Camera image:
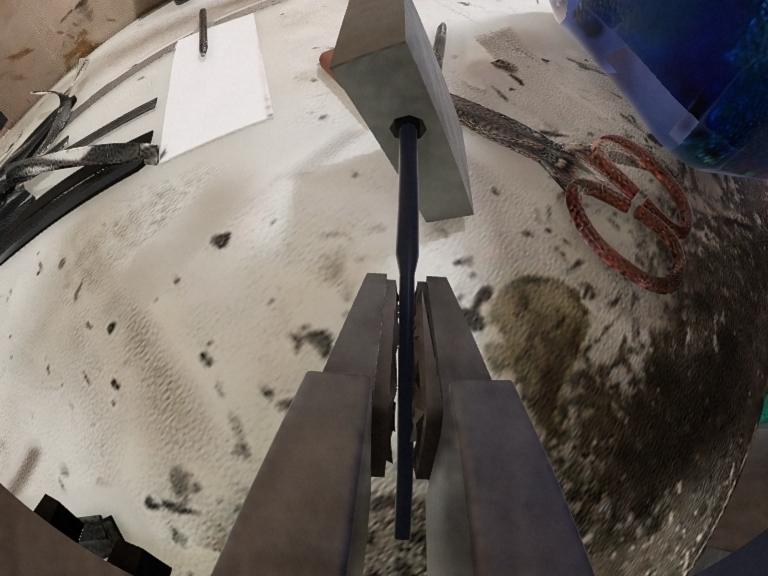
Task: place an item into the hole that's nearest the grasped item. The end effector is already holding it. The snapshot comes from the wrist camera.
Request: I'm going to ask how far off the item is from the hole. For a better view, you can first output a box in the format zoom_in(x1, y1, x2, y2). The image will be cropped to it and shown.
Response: zoom_in(330, 80, 470, 220)
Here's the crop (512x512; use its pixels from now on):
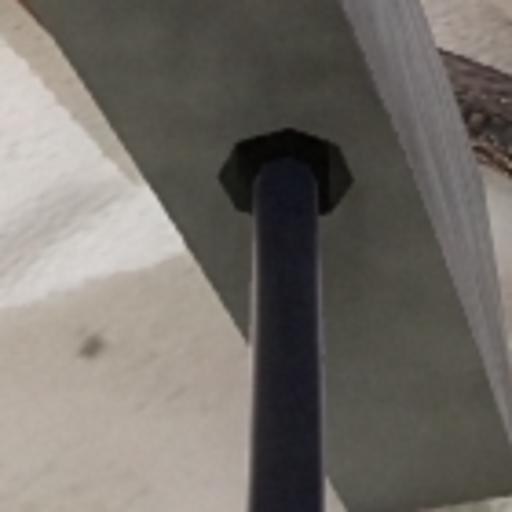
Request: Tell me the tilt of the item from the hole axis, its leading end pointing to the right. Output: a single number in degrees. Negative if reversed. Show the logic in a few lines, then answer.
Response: Leading end at (285, 182)
30 mm back along its center line: (287, 441)
If it were straight, that would be at (289, 477)
The difference has a component of 1.7 px to the left
At about 14.8 px/mm, that's 1.7 / 14.8 = 0.1 mm
Its tail end leans asin(0.1 / 30) = 0° that way
So: 0
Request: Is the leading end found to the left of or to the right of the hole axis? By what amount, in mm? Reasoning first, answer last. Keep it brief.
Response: Leading end at (285, 182), hole at (285, 178)
Gap along the axis ≈ 2.4 mm
Pushed straight in, it lands at (285, 163)
Its miss has a component of 0.3 px to the left
Scale that way ≈ 11.92 px/mm
Offset = 0.3 / 11.92 = 0.0 mm
So: 0.0 mm
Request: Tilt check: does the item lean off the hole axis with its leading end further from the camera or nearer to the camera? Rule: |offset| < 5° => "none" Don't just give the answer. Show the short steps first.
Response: If it were straight, the item would be seen about 42° from end-on
It's seen about 35° from end-on
Its tail end leans 42 - 35 = 7° nearer to the camera, so its leading end points further from the camera
So: further
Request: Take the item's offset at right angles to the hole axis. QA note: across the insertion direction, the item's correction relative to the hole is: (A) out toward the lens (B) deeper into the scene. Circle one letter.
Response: B
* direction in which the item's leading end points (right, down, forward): [0.04, -0.88, 0.48]
